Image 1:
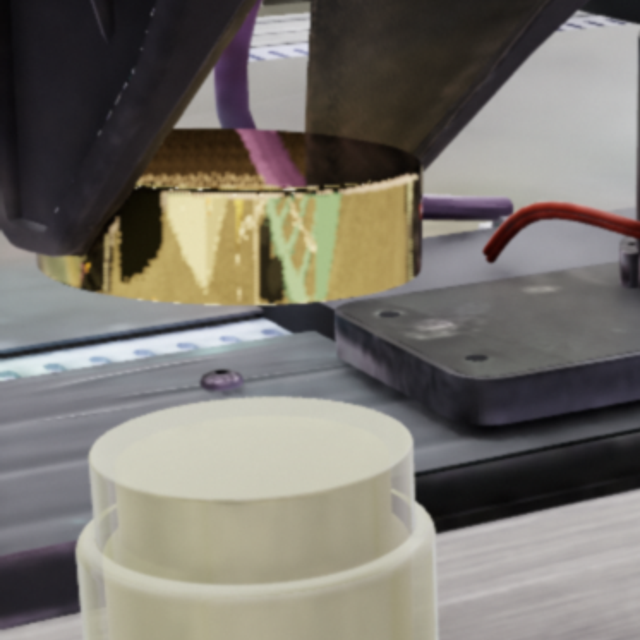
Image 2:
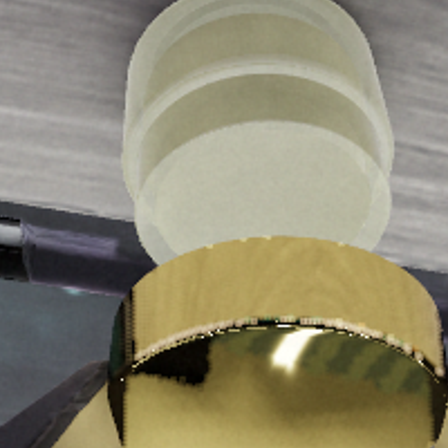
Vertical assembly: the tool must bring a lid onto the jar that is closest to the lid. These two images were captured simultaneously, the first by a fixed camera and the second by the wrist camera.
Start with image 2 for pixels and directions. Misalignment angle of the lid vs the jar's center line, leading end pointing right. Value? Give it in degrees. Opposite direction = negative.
4
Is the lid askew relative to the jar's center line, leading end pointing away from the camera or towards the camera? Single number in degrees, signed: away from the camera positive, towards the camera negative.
0
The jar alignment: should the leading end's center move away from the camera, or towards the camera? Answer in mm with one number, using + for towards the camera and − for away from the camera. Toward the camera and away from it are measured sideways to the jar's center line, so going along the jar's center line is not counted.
2.1
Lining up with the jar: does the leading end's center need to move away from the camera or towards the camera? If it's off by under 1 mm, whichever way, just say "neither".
Towards
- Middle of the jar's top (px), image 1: x=252, y=444
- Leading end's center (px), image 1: x=231, y=263
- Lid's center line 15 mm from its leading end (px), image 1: x=230, y=160
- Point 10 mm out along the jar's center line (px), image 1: x=248, y=379
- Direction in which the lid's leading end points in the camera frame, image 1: [-0.04, 0.95, 0.31]
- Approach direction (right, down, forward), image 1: [0.01, 0.94, 0.35]
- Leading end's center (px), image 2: x=277, y=345
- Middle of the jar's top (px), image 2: x=263, y=218
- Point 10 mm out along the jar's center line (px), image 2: x=267, y=259
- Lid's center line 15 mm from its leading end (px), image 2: x=278, y=422
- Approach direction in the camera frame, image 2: [-0.08, -0.76, 0.65]
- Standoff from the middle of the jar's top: 27.3 mm
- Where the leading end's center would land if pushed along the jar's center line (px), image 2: x=265, y=226
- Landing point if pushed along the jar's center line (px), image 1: x=241, y=441
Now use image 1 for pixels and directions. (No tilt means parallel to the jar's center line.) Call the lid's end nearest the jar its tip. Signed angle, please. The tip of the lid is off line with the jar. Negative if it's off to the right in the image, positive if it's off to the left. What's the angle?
3°
